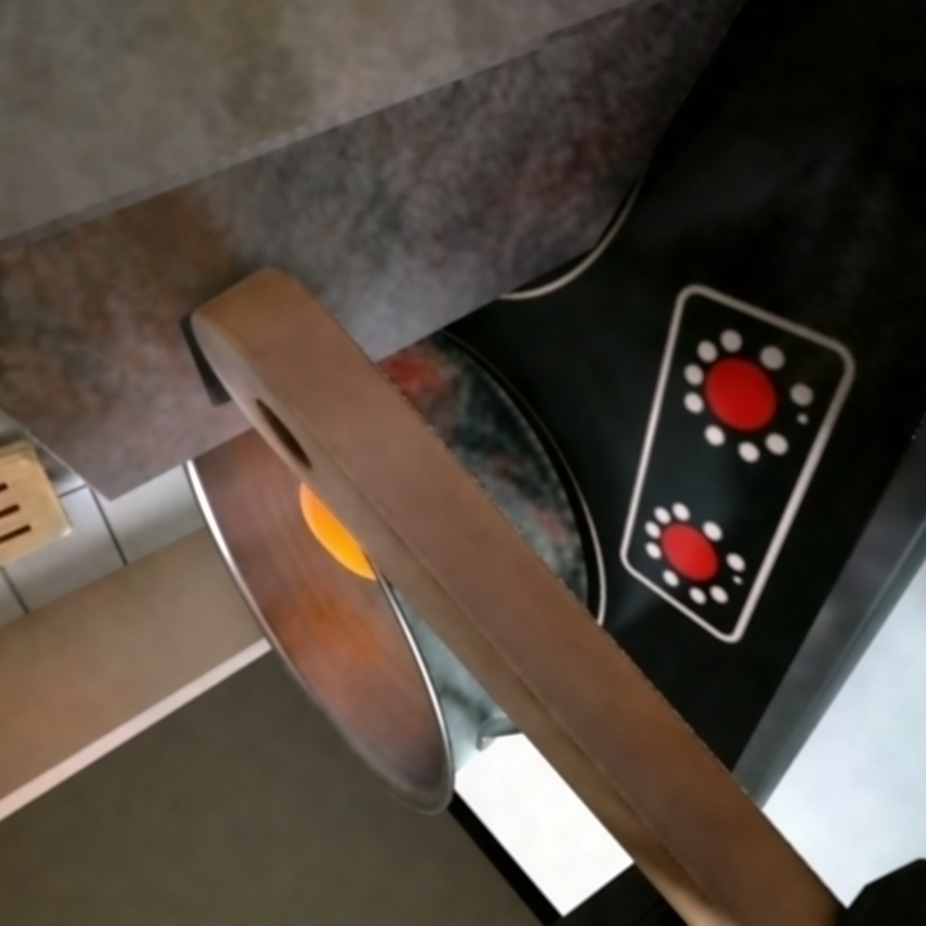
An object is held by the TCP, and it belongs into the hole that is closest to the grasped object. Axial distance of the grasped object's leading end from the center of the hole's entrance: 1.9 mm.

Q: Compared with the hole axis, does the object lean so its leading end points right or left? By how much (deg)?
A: 8° left
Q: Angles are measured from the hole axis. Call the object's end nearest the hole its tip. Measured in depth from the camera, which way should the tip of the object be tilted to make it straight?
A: Away from the camera
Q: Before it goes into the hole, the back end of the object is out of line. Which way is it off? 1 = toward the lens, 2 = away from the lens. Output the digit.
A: 2
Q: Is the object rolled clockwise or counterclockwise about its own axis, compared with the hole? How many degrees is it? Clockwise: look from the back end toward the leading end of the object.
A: 0°
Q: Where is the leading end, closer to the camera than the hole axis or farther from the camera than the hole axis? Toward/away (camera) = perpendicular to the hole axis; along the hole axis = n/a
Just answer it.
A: Closer
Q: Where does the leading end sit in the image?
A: [226, 305]
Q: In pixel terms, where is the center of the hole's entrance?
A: [244, 347]
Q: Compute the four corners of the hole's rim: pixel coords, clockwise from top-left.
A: [176, 318], [284, 269], [293, 369], [213, 409]
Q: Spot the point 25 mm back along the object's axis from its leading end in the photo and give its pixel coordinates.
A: [408, 513]
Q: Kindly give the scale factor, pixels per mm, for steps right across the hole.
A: 9.4
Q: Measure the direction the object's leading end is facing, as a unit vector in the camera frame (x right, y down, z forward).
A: [-0.66, -0.75, 0.08]
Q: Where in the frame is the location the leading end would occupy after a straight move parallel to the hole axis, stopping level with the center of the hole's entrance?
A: [215, 288]
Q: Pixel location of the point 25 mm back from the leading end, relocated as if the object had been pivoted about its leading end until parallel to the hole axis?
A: [376, 536]
